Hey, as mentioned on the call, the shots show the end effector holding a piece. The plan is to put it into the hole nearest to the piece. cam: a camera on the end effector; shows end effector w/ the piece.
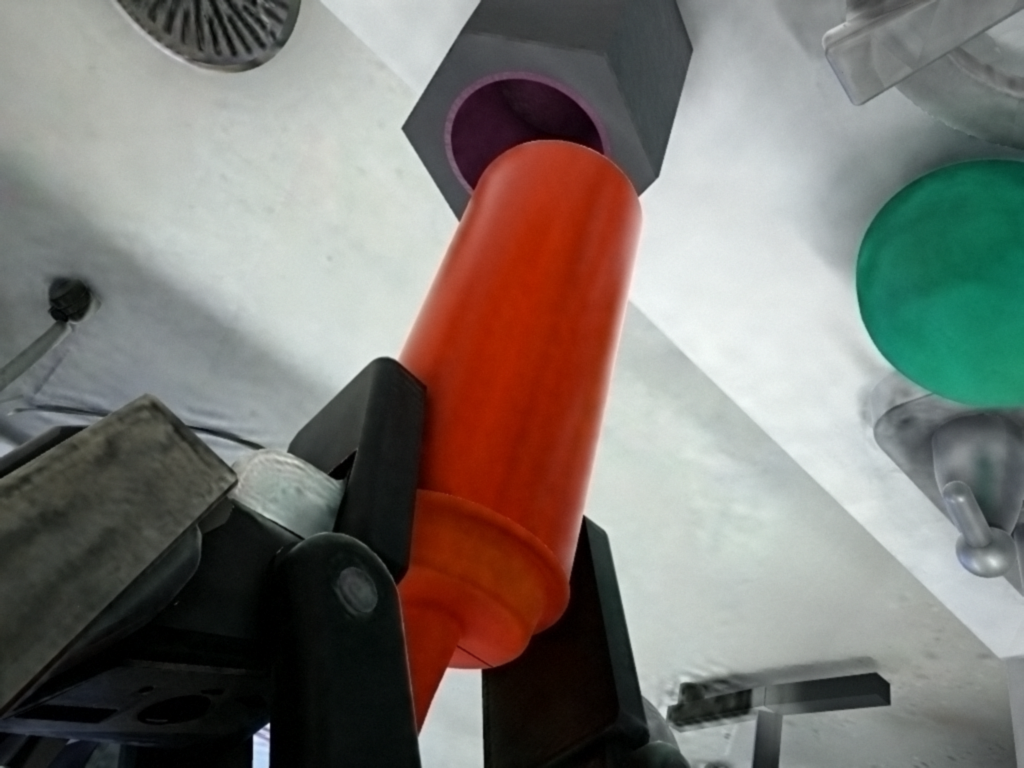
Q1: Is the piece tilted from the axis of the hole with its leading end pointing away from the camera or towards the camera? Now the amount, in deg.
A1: Away, 3°
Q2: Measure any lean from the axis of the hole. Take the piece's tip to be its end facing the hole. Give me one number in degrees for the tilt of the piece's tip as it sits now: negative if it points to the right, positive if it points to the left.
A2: +2°
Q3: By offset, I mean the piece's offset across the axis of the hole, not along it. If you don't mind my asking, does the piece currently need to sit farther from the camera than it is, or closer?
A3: farther
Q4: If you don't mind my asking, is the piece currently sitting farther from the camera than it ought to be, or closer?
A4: closer
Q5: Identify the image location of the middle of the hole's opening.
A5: (526, 153)
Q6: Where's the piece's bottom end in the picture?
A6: (557, 215)
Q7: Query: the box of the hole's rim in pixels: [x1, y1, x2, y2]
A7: [451, 79, 603, 218]
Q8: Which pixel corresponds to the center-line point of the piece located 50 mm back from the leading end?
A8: (500, 390)
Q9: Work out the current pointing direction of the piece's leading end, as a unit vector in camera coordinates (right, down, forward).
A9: [0.22, -0.70, 0.68]
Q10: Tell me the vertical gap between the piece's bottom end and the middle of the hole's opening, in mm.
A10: 27.8 mm
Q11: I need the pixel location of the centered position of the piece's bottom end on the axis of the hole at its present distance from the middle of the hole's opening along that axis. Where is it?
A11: (492, 225)
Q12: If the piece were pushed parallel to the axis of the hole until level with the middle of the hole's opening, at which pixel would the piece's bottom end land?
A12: (586, 142)
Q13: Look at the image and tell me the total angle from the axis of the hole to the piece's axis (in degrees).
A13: 4°
